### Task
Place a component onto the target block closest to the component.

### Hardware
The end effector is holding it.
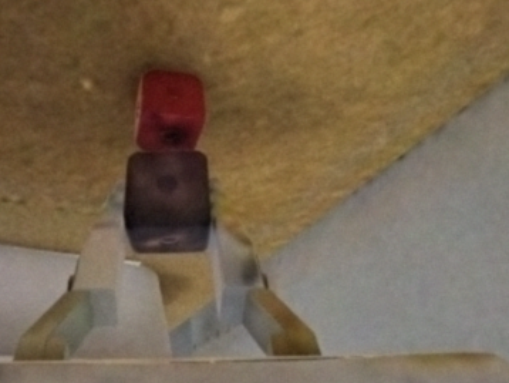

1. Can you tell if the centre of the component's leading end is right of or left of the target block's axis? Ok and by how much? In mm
Left, 0.8 mm
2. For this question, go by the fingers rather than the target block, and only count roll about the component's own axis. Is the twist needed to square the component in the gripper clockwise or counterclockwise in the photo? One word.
clockwise
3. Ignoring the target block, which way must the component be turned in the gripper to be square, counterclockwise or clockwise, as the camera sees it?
It must be turned clockwise in the gripper.
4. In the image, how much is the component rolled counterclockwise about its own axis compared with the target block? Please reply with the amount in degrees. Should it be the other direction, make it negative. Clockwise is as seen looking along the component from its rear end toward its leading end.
12
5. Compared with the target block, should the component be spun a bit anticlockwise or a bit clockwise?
clockwise
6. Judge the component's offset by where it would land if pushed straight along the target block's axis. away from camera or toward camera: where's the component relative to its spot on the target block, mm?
toward camera, 1.9 mm
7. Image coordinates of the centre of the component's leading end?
(168, 168)
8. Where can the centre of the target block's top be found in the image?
(169, 136)
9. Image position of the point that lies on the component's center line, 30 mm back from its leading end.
(168, 228)
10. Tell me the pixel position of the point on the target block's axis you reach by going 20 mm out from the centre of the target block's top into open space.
(170, 168)
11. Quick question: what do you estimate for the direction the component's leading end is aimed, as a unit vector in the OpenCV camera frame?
[-0.02, -0.81, 0.58]
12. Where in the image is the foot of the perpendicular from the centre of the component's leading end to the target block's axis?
(170, 171)
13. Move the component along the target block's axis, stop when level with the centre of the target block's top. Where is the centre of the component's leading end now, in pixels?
(167, 134)
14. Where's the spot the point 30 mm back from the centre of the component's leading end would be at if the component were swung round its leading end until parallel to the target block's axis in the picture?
(169, 226)
